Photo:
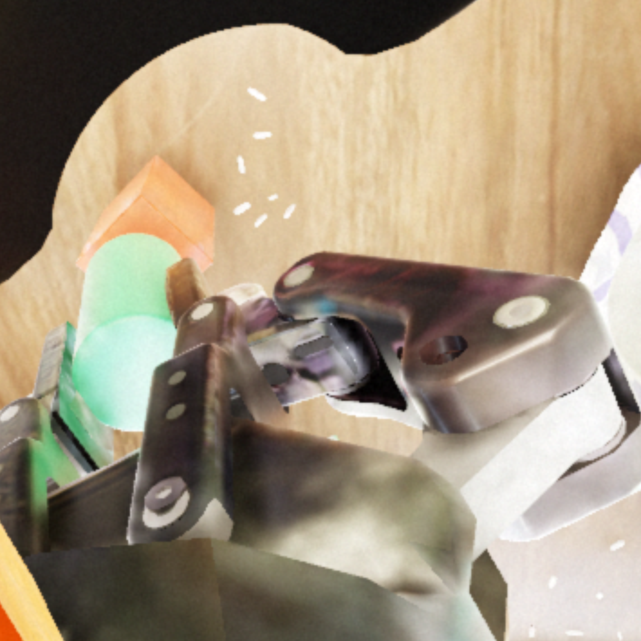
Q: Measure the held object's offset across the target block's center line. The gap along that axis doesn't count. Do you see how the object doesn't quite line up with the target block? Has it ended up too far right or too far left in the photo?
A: It's ended up too far left.

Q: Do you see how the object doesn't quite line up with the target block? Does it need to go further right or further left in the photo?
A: It needs to go further right.

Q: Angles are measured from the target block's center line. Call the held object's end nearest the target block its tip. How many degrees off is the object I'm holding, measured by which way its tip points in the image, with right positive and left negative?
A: -7°

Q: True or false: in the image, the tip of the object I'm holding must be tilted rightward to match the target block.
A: True

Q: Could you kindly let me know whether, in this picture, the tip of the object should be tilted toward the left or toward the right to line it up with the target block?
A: The tip should be tilted toward the right.

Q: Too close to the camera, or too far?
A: Too far.

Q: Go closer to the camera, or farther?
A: Closer.

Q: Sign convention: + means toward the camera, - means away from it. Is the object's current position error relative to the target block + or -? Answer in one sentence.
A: The error is -.
